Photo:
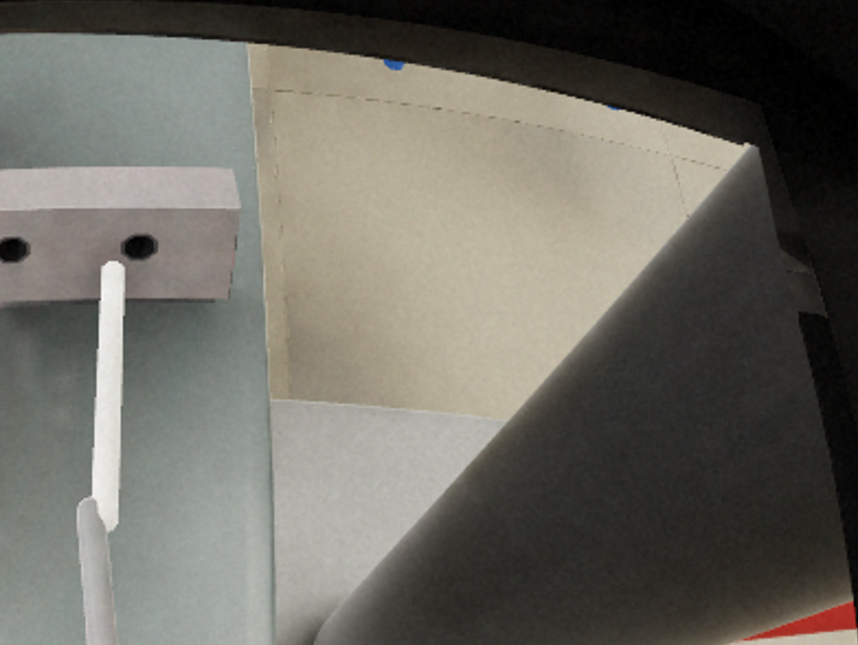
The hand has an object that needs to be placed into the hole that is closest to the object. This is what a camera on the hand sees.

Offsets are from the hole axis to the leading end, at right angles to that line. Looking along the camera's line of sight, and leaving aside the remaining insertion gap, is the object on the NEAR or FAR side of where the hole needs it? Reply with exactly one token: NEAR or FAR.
NEAR
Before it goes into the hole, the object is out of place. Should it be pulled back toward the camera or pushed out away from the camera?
Pushed out
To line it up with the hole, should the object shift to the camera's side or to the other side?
the other side
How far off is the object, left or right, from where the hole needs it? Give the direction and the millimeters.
7.7 mm left
